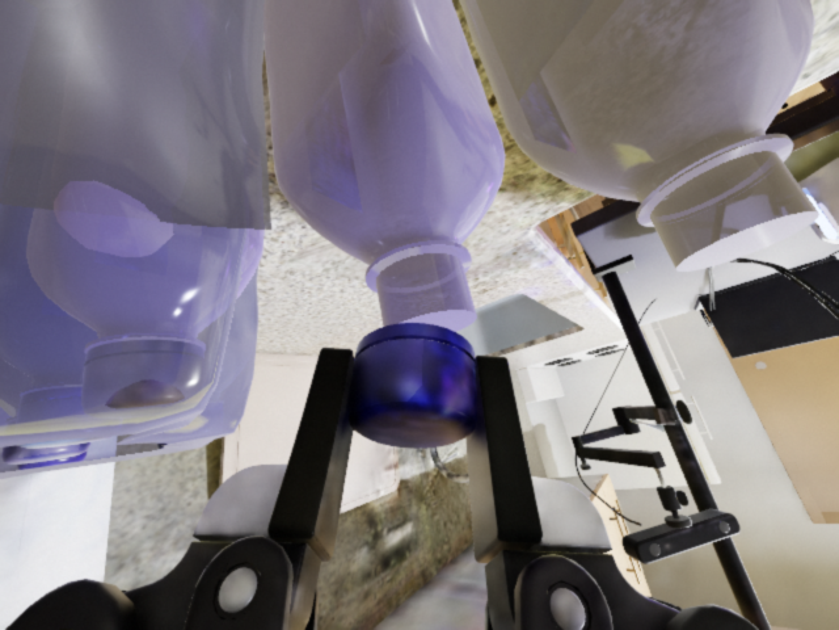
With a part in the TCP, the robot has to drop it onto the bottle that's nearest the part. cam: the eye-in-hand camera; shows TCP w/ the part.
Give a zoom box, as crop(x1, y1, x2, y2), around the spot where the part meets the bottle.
crop(290, 240, 530, 480)
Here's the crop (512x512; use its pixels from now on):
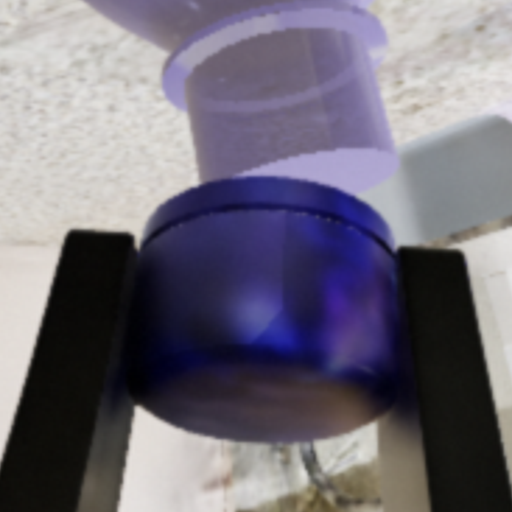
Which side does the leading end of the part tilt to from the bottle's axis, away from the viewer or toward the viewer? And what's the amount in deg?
20.4° away
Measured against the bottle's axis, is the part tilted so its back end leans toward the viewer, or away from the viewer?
toward
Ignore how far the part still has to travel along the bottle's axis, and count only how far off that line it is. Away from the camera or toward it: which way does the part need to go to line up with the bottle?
away
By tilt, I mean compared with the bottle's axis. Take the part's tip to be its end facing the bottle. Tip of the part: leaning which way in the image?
Right
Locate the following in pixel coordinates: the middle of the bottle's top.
x=302, y=187
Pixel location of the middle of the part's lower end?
x=268, y=251
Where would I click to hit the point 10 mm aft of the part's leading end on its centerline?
x=265, y=327
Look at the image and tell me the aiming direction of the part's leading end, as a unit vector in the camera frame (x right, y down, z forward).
[0.03, -0.78, 0.62]
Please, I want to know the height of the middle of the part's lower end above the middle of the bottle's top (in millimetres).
8.1
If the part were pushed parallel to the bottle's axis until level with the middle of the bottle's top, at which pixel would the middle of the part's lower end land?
x=256, y=188
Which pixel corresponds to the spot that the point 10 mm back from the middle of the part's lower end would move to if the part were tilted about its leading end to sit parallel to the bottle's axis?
x=284, y=333
